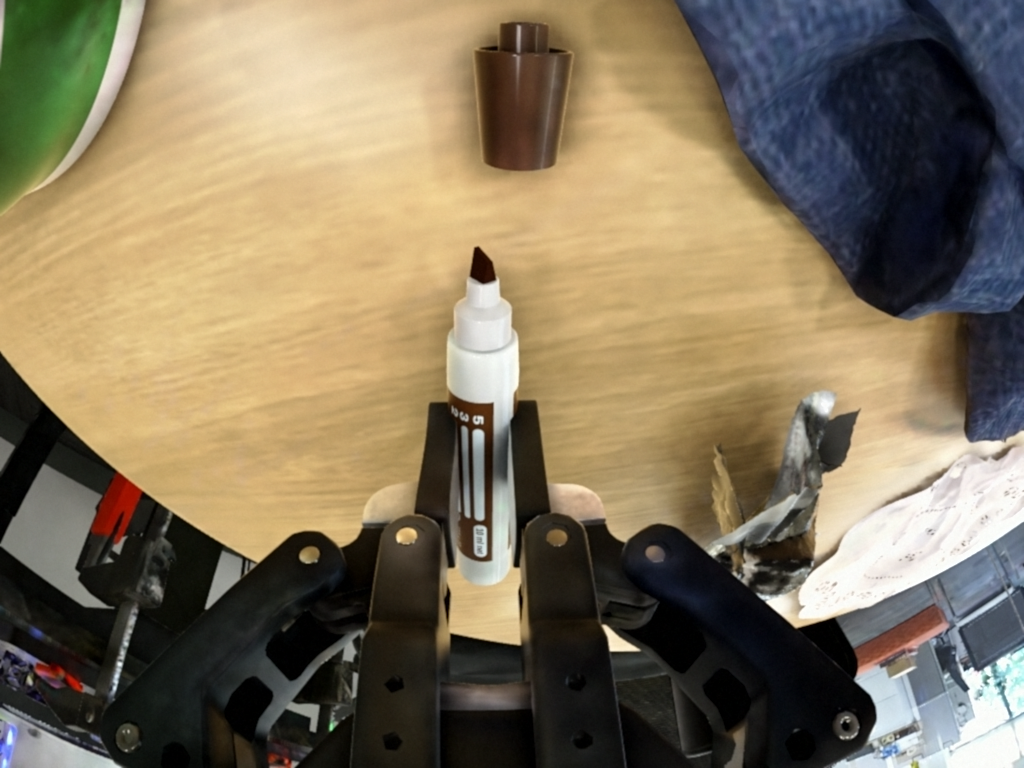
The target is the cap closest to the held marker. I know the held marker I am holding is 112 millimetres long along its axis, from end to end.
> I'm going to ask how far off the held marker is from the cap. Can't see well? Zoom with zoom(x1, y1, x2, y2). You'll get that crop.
zoom(270, 60, 610, 400)
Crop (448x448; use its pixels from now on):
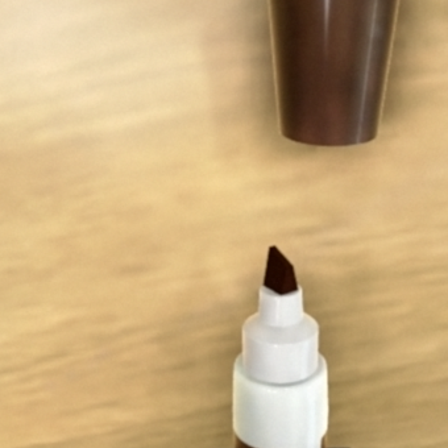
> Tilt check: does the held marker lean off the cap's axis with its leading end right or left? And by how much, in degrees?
right, 1°
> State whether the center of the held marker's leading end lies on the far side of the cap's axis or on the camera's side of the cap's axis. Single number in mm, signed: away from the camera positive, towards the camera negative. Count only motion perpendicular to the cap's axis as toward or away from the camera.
-8.9
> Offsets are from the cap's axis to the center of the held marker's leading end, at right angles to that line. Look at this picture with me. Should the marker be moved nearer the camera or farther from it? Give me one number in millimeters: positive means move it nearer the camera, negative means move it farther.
-8.9 mm
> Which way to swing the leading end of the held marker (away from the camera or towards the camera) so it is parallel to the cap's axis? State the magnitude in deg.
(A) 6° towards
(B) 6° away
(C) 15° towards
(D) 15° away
A
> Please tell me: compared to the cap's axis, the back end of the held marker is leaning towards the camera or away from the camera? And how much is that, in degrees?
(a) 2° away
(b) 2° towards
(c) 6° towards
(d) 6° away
c
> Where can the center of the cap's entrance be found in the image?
x=328, y=131
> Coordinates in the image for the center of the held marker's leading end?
x=279, y=249
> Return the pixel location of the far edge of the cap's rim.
x=327, y=119
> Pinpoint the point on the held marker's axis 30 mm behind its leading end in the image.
x=278, y=407
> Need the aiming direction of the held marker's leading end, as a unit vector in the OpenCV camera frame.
[0.04, -0.80, -0.60]
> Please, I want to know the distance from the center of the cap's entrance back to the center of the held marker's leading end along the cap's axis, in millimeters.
16.5 mm
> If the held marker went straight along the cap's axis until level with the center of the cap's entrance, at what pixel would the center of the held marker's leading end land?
x=278, y=148
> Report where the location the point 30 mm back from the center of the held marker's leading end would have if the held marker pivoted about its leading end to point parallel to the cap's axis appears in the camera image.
x=280, y=397
